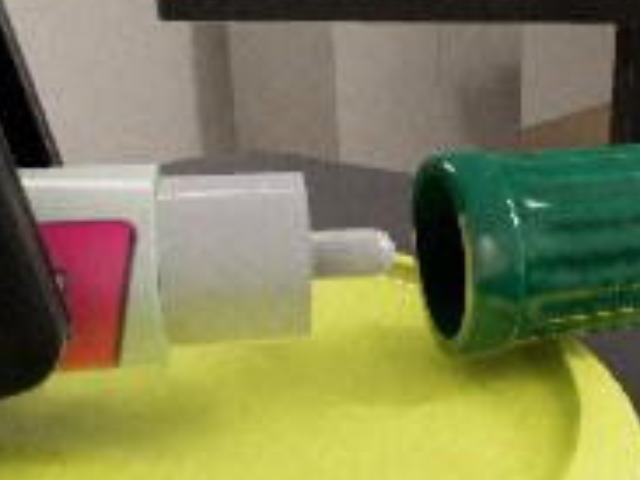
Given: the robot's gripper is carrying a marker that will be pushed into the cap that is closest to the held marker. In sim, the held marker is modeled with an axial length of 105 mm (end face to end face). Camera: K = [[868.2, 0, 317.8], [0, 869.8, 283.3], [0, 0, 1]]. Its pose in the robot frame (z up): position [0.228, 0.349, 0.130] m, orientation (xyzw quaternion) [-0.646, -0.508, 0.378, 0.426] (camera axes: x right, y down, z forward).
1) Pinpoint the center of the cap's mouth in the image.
[438, 256]

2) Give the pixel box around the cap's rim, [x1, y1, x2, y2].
[415, 174, 466, 339]

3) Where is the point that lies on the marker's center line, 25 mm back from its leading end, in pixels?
[84, 266]

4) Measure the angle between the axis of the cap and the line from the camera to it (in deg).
74 degrees

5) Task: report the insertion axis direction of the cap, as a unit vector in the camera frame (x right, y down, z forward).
[0.98, -0.11, 0.14]

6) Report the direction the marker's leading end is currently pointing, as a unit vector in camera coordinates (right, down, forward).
[0.99, -0.05, 0.10]

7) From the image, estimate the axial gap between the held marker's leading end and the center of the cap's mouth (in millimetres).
5.4 mm

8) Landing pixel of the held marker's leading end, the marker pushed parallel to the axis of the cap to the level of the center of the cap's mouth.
[458, 245]

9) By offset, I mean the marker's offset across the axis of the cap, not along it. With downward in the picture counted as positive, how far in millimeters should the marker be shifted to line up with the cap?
+0.8 mm

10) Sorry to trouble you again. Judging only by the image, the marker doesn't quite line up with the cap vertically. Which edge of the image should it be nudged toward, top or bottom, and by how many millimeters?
Bottom, 0.8 mm

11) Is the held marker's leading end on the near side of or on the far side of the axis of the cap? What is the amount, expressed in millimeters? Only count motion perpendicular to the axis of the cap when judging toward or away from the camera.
near side, 6.1 mm

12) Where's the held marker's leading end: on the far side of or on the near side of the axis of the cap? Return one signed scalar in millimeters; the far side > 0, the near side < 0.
-6.1

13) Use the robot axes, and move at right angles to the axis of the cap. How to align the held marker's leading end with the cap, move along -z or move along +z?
-z

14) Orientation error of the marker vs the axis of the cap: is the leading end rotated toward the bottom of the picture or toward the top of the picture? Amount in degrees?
down, 4 degrees

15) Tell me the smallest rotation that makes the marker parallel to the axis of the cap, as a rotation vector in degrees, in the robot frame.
[3, 0, 3]

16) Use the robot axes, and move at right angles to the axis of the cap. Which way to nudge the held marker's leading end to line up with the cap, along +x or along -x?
-x

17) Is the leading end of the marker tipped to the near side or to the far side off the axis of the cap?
near side

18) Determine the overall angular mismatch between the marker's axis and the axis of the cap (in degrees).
4 degrees
